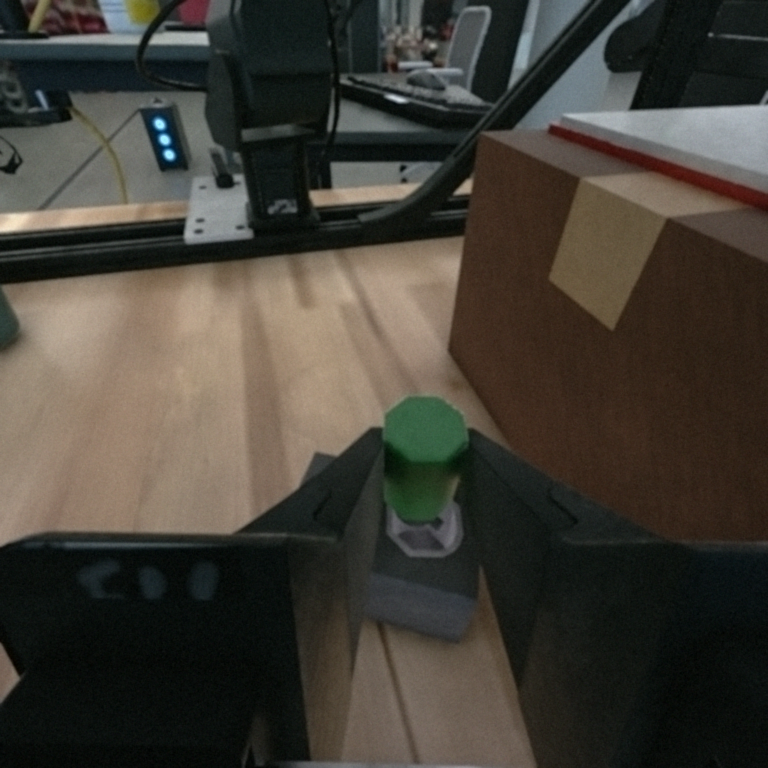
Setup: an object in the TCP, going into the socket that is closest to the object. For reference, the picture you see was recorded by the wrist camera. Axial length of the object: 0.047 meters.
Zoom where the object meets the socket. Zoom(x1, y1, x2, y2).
zoom(290, 350, 540, 600)
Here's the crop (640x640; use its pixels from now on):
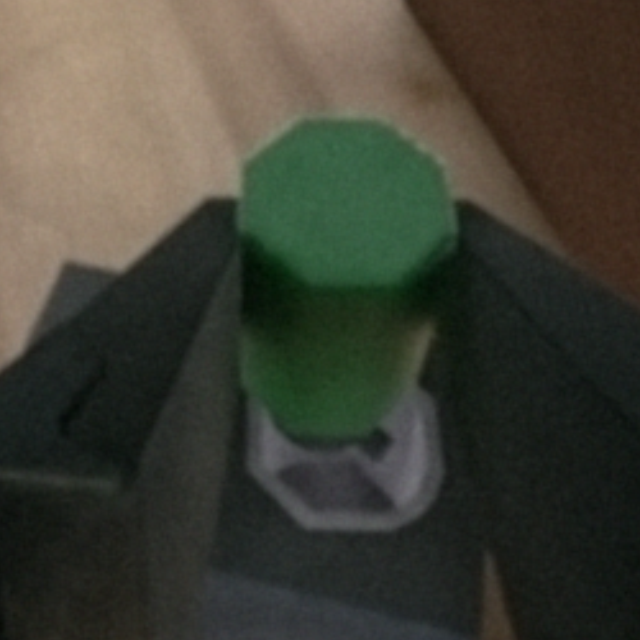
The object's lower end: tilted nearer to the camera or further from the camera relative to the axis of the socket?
Further
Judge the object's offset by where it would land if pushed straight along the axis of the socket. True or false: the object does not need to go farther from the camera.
True
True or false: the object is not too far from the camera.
False
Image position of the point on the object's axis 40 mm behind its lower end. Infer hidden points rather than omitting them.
(341, 233)
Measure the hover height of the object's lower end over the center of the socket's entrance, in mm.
3.3 mm
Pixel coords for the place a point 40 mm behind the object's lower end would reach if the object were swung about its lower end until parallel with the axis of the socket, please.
(344, 200)
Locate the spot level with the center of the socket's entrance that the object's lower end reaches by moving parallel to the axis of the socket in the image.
(318, 418)
